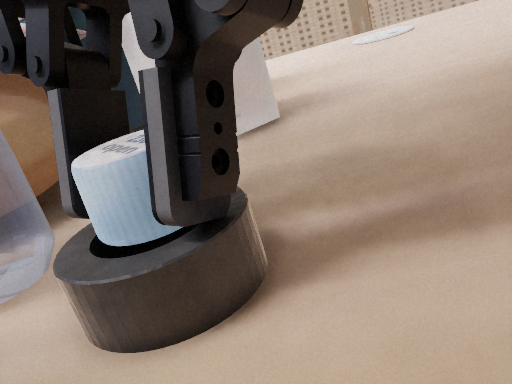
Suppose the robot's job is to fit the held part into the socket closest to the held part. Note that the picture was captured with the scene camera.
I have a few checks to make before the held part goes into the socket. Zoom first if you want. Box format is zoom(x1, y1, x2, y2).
zoom(20, 40, 300, 320)
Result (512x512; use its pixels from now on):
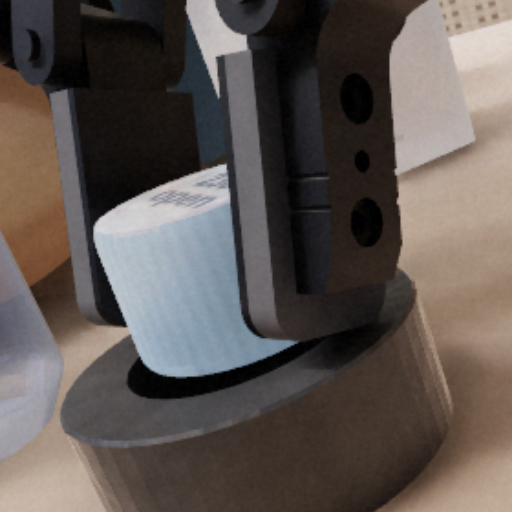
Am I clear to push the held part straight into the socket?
Not yet. Move the held part 0.20 cm left and 0.11 cm towards the camera. Then guide it straight in.
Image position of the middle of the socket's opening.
(240, 335)
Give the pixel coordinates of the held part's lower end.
(249, 321)
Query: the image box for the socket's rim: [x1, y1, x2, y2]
[127, 283, 351, 399]
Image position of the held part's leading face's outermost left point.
(143, 362)
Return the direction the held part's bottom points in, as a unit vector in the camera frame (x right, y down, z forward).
[0.27, 0.89, 0.36]
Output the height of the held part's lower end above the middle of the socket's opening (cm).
0.13 cm
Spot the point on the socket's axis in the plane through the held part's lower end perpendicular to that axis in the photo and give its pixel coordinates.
(238, 328)
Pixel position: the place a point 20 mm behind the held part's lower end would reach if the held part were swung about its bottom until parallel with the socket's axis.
(202, 204)
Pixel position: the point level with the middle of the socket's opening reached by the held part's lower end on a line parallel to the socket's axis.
(252, 328)
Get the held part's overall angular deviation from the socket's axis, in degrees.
0.7 degrees
